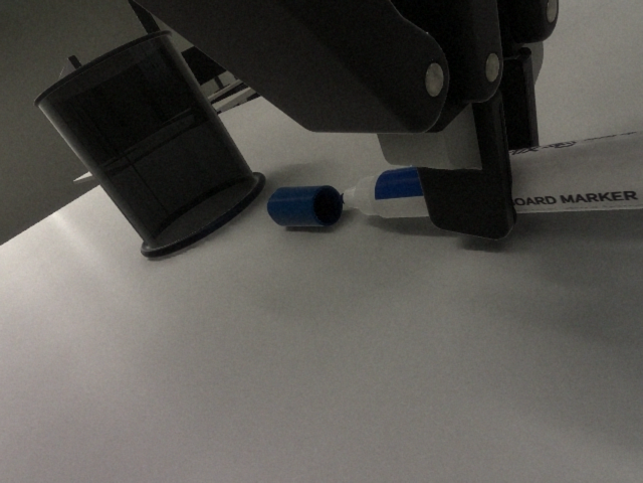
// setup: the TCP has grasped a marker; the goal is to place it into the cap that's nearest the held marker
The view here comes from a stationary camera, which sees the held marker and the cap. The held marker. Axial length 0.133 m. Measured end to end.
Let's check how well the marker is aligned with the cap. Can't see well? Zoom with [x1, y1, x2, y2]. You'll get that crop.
[260, 130, 400, 270]
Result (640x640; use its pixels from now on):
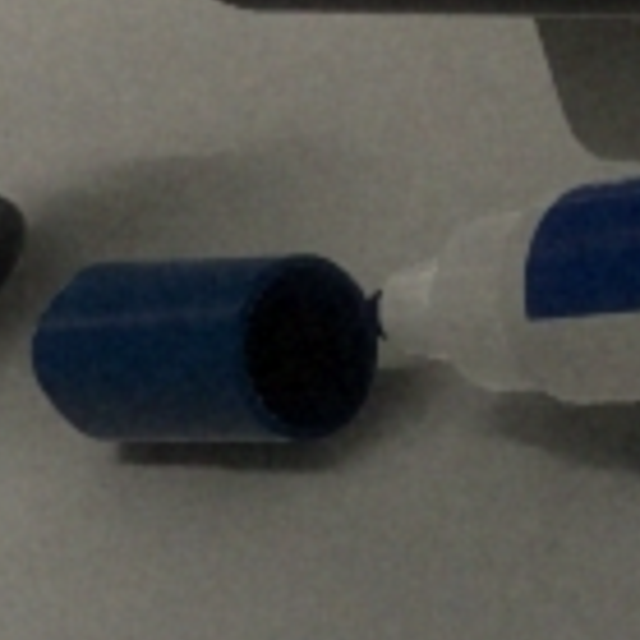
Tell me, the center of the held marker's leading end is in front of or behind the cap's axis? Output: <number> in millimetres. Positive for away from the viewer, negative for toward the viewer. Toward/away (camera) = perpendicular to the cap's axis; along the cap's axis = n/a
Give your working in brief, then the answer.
Leading end at [364, 316], cap at [309, 348]
Gap along the axis ≈ 8.8 mm
Pushed straight in, it lands at [297, 318]
Its miss has a component of 10.3 px toward the viewer
Scale that way ≈ 9.08 px/mm
Offset = 10.3 / 9.08 = 1.1 mm
Final answer: -1.1
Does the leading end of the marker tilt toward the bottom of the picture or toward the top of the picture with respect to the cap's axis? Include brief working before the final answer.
Leading end at [364, 316]
20 mm back along its center line: [535, 299]
If it were straight, that would be at [539, 309]
The difference has a component of 9.7 px toward the top of the picture
At about 13.53 px/mm, that's 9.7 / 13.53 = 0.7 mm
Its rear end leans asin(0.7 / 20) = 2° that way, so its leading end points toward the bottom of the picture
Final answer: Down
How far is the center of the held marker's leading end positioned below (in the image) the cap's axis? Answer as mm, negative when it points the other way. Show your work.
Leading end at [364, 316], cap at [309, 348]
Gap along the axis ≈ 8.8 mm
Pushed straight in, it lands at [297, 318]
Its miss has a component of 29.9 px toward the top of the picture
Scale that way ≈ 11.68 px/mm
Offset = 29.9 / 11.68 = 2.6 mm
Final answer: -2.6
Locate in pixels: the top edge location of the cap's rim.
[306, 267]
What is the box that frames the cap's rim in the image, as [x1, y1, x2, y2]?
[245, 267, 369, 428]
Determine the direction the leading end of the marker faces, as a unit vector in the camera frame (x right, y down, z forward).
[-0.60, -0.02, 0.80]
